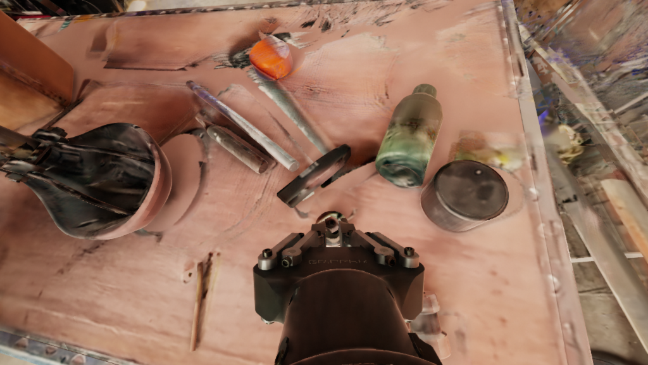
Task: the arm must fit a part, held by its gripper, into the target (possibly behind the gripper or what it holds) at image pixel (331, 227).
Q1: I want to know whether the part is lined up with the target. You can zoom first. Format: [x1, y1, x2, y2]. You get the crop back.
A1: [280, 180, 380, 280]
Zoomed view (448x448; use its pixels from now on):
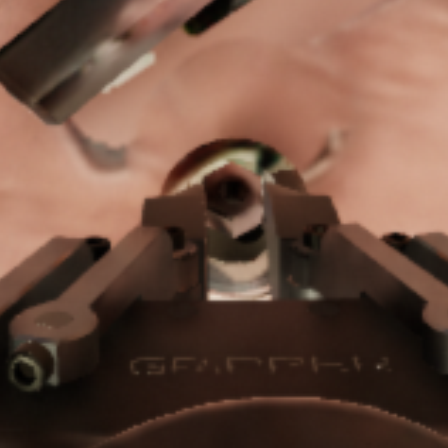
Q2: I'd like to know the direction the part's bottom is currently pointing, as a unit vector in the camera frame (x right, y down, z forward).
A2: [0.01, 0.63, 0.77]
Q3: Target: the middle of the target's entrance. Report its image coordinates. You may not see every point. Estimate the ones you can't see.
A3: (232, 211)
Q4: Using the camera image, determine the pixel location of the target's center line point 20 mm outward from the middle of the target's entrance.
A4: (225, 191)
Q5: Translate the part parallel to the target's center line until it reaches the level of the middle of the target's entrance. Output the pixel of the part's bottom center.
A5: (232, 211)
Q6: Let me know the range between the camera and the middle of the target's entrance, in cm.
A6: 24.0 cm
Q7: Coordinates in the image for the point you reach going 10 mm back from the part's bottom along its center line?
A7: (232, 189)
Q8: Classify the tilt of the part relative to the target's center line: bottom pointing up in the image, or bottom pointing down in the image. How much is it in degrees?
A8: down, 14.9°
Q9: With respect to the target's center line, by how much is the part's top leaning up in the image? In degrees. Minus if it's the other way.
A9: 14.9
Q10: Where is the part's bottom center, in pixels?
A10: (231, 209)
